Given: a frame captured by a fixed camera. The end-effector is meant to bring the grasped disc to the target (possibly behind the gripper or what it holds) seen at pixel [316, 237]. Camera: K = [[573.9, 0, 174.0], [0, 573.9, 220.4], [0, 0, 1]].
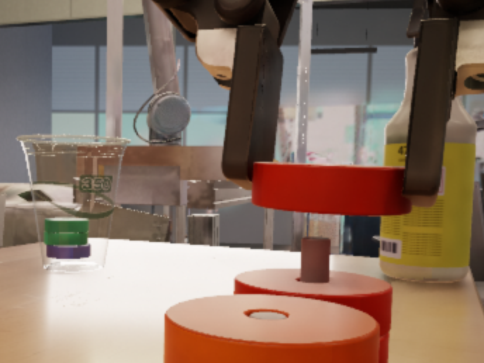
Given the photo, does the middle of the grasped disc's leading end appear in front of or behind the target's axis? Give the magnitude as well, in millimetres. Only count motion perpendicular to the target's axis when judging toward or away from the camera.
Hard to tell from this view: probably between 6.0 mm in front and 9.0 mm behind. I'd look again from closer, or from another side.
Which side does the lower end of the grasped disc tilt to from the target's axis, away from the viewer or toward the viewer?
away
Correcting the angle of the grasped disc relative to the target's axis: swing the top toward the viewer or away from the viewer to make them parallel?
away
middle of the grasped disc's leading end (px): (328, 207)
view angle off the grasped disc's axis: 85°
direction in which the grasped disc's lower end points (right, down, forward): [-0.04, 0.99, 0.12]
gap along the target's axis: 7.2 mm
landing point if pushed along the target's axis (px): (327, 237)
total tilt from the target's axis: 3°
